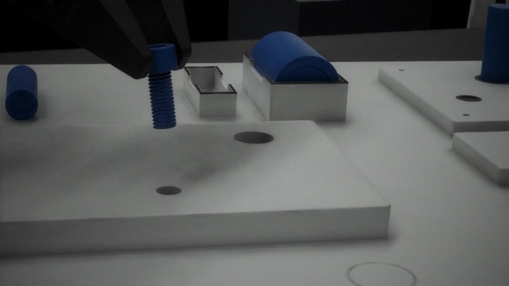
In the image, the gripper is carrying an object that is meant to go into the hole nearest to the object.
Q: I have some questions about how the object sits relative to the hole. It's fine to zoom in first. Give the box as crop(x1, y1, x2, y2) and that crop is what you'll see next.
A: crop(40, 50, 250, 260)
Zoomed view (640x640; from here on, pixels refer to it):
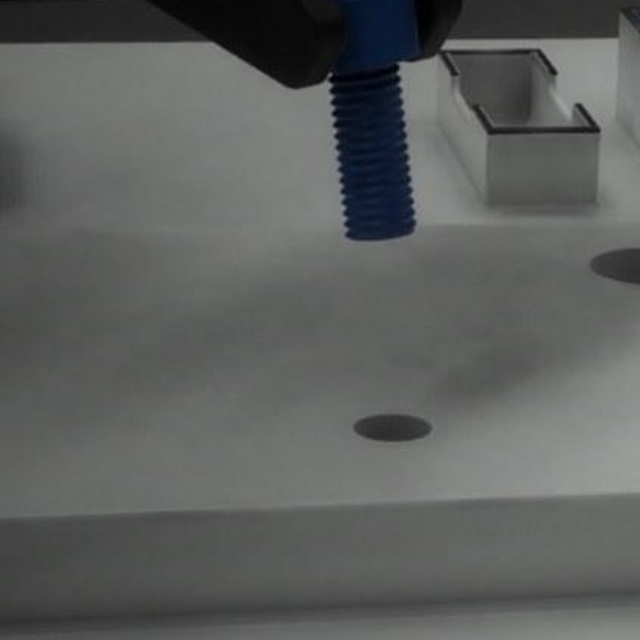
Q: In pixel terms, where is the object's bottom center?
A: (381, 233)
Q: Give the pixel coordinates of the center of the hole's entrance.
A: (392, 426)
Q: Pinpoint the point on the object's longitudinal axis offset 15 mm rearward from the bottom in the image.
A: (367, 105)
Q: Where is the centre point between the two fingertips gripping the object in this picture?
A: (387, 55)
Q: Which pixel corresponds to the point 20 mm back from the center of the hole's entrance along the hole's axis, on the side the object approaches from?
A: (396, 262)
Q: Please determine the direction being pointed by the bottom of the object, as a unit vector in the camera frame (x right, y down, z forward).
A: [0.08, 0.97, 0.24]
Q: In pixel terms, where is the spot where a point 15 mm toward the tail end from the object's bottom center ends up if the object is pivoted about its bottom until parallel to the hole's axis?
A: (383, 107)
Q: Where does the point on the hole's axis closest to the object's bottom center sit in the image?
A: (396, 244)
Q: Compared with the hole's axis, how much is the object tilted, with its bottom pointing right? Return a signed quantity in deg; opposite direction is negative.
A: 7
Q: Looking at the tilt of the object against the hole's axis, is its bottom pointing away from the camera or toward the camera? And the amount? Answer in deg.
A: 5 deg toward
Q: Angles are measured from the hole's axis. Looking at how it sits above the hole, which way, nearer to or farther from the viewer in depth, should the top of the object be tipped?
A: Toward the viewer
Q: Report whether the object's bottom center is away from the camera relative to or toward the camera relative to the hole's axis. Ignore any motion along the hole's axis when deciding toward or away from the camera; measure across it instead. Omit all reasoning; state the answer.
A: Away
